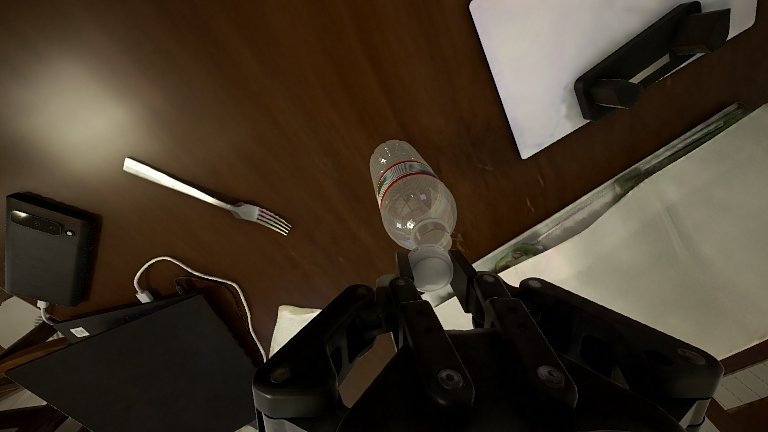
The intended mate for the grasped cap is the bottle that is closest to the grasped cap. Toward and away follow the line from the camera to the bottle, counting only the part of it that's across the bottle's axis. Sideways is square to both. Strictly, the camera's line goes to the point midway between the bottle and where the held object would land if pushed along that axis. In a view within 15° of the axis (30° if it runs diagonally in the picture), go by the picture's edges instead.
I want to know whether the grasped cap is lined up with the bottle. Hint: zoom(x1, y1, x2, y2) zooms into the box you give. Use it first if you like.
zoom(350, 190, 480, 320)
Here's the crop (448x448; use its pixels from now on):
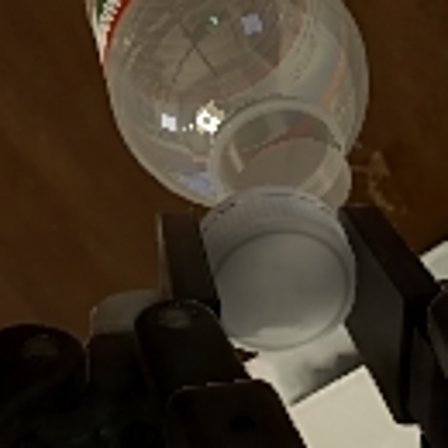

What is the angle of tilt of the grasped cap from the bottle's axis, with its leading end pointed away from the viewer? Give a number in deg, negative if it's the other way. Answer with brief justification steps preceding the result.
Leading end at (267, 254)
10 mm back along its center line: (277, 285)
If it were straight, that would be at (282, 291)
The difference has a component of 6.7 px toward the viewer
At about 4.33 px/mm, that's 6.7 / 4.33 = 1.5 mm
Its rear end leans asin(1.5 / 10) = 9° that way, so its leading end points away from the viewer
Answer: +9

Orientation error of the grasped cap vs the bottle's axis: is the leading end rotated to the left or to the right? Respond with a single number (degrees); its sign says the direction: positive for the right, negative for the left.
+2

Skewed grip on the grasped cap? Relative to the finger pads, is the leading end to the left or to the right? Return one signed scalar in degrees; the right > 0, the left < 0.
0

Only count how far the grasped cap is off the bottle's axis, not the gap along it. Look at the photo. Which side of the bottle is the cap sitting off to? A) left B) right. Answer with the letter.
A

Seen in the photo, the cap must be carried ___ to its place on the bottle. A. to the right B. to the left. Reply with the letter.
A
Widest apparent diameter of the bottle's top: 123 px
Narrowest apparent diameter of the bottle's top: 96 px
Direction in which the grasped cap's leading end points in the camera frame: [-0.03, -0.36, 0.93]
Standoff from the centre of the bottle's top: 18.8 mm
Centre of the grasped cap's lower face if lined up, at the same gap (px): (321, 249)
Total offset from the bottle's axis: 10.2 mm
